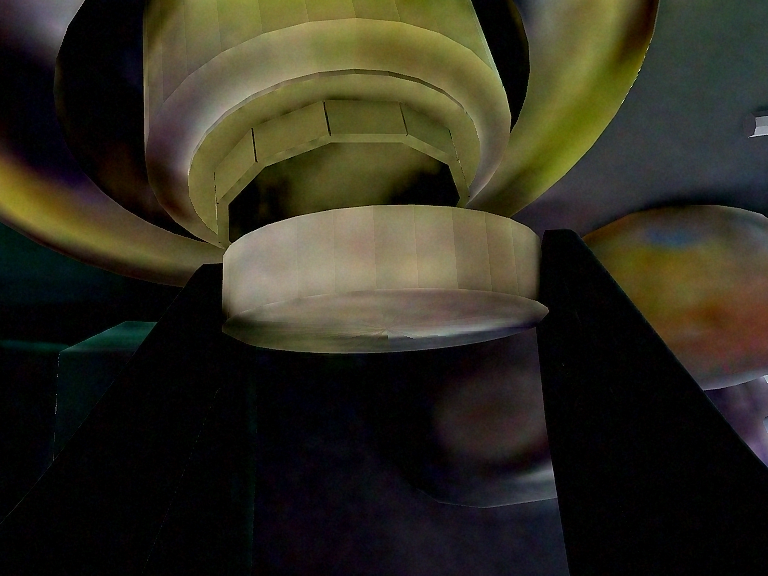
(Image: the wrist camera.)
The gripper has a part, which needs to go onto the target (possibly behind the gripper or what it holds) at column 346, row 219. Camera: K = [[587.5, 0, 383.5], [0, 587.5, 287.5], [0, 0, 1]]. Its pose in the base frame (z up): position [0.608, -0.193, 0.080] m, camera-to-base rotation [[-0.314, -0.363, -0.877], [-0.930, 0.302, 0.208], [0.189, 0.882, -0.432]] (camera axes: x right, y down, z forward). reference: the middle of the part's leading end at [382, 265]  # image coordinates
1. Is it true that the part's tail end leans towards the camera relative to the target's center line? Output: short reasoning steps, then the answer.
If it were straight, the part would be seen about 62° from end-on
It's seen about 73° from end-on
Its tail end leans 73 - 62 = 11° away from the camera, so its leading end points towards the camera
Answer: no
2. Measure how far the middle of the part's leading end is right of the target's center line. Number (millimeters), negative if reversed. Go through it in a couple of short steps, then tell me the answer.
Leading end at [382, 265], target at [346, 219]
Gap along the axis ≈ 7.9 mm
Pushed straight on, it lands at [371, 214]
Its miss has a component of 25.9 px right
Scale that way ≈ 7.41 px/mm
Offset = 25.9 / 7.41 = 3.5 mm
Answer: 3.5
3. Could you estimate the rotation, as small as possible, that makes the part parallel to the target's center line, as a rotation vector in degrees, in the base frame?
[11, 8, 0]
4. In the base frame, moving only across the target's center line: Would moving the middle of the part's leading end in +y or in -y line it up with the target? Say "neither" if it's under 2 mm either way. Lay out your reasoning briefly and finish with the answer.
Move right ≈ -3.5 mm, along [-0.25, -0.97, 0.00]
Move away from the camera ≈ -0.2 mm, along [-0.97, 0.25, 0.00]
y: -3.5 × -0.97 + -0.2 × 0.25 = 3.3 mm
Answer: +y
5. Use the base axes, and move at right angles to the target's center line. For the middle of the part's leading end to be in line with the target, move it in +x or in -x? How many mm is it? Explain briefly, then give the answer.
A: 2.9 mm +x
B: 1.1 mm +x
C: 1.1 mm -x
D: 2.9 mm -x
Move right ≈ -3.5 mm, along [-0.25, -0.97, 0.00]
Move away from the camera ≈ -0.2 mm, along [-0.97, 0.25, 0.00]
x: -3.5 × -0.25 + -0.2 × -0.97 = 1.1 mm
Answer: B
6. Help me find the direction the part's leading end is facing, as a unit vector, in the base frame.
[0.14, -0.20, -0.97]
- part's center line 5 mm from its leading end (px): [384, 302]
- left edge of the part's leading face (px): [229, 273]
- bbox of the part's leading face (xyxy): [223, 205, 541, 301]
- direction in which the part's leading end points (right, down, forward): [-0.05, -0.97, 0.25]
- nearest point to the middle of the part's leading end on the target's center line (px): [356, 270]
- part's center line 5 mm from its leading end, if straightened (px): [390, 299]
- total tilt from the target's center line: 14°
